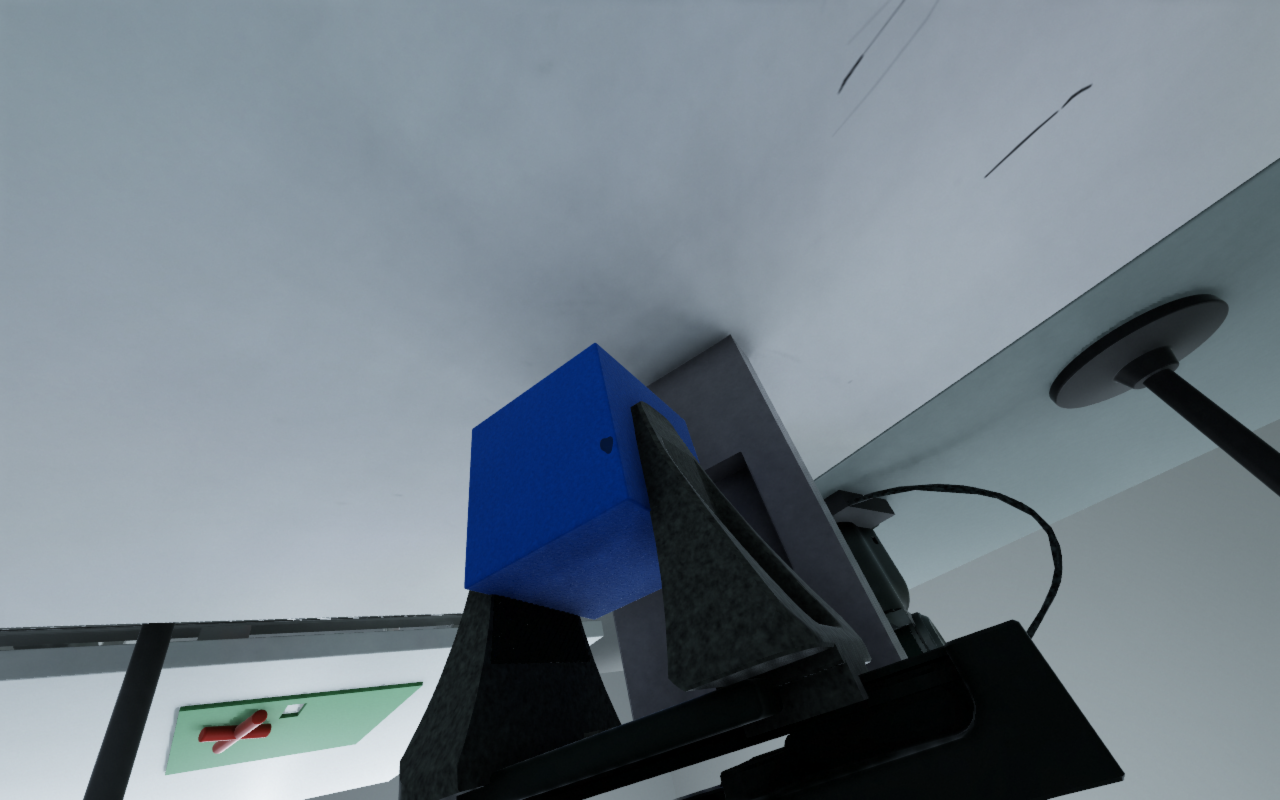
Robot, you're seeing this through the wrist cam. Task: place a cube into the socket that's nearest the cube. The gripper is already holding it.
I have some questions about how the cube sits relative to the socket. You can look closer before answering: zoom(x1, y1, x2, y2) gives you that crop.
zoom(500, 400, 890, 790)
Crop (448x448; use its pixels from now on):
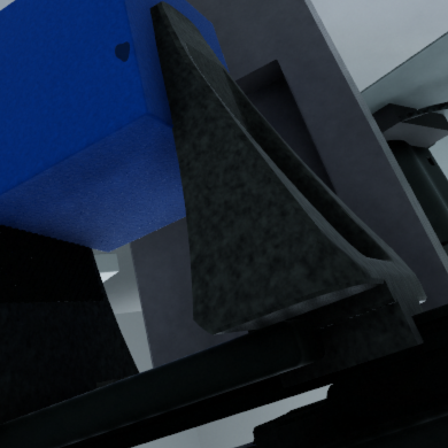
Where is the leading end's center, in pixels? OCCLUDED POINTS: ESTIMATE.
(164, 132)
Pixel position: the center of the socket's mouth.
(239, 152)
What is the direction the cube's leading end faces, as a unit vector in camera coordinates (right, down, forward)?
[0.56, 0.47, 0.68]
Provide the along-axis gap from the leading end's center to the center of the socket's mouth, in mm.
44
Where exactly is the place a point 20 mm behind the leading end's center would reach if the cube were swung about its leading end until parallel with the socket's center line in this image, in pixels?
(123, 112)
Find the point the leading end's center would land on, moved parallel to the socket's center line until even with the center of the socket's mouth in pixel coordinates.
(232, 165)
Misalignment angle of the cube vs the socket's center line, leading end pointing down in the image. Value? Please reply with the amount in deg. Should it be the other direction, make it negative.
+1.4
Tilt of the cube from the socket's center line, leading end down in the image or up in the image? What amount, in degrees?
1.4 degrees down
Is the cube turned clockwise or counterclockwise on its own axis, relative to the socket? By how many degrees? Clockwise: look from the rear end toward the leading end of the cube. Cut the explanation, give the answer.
0.1 degrees clockwise
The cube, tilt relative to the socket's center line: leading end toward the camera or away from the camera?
toward
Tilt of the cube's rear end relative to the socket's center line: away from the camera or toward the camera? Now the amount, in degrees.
3.4 degrees away
